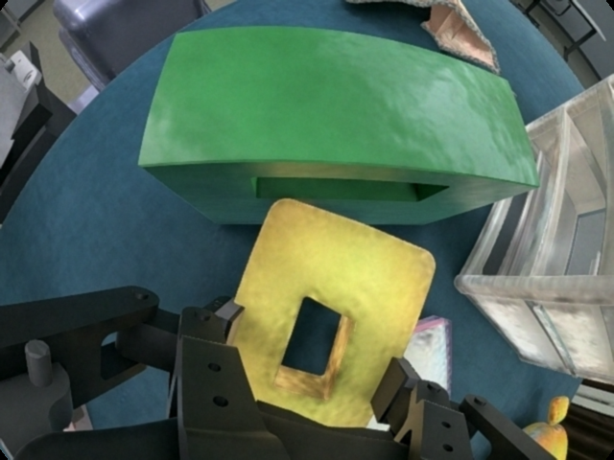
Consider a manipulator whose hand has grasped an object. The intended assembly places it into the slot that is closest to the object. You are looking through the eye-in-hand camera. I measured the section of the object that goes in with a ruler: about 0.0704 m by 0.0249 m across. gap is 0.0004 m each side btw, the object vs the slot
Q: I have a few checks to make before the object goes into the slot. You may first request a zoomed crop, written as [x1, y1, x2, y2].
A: [120, 80, 470, 430]
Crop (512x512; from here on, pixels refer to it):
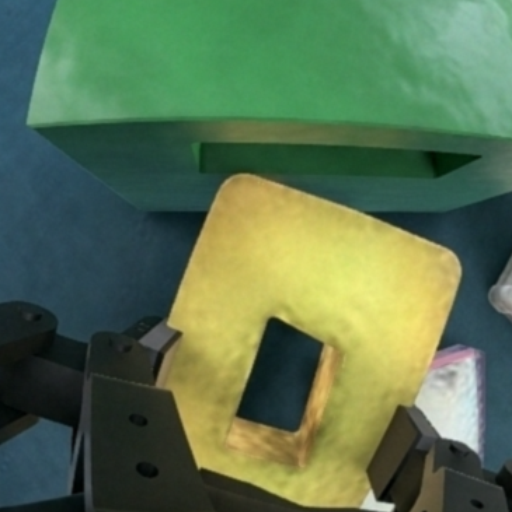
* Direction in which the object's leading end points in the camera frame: [0.33, -0.94, 0.09]
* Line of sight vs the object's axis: 80°
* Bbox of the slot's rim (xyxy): [190, 142, 484, 178]
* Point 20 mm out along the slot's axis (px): (343, 241)
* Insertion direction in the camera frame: [-0.02, -0.99, 0.14]
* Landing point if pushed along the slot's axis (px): (342, 176)

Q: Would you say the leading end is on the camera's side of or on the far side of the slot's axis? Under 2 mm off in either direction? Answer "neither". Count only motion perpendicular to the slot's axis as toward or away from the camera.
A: Far side

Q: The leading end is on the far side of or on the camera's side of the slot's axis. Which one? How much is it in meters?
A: Far side, 0.0153 m
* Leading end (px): (343, 213)
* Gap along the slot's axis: 0.0108 m

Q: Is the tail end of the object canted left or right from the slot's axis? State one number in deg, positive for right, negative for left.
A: -20

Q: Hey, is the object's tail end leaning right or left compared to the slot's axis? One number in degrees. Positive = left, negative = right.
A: 20
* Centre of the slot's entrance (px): (339, 162)
